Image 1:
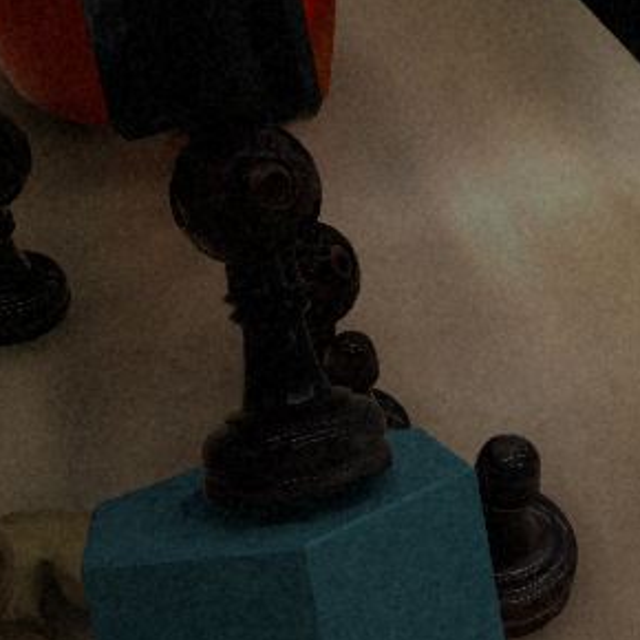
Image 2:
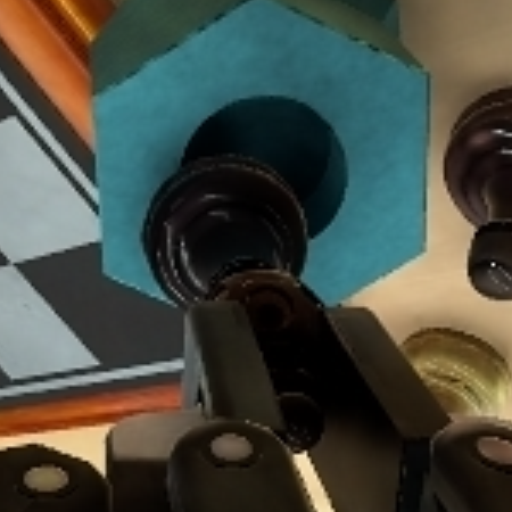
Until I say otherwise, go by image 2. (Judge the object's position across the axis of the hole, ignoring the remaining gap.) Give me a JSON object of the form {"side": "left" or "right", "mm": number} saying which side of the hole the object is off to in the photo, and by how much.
{"side": "left", "mm": 9}
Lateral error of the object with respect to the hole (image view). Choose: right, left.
Left
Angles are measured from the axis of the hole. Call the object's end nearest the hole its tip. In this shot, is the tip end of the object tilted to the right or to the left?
It's tilted to the left.
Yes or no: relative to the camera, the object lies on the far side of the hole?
Yes
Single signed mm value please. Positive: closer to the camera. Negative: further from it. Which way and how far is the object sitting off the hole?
-6
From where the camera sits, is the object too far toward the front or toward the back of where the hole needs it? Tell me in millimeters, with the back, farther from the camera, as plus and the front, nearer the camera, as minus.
+6 mm
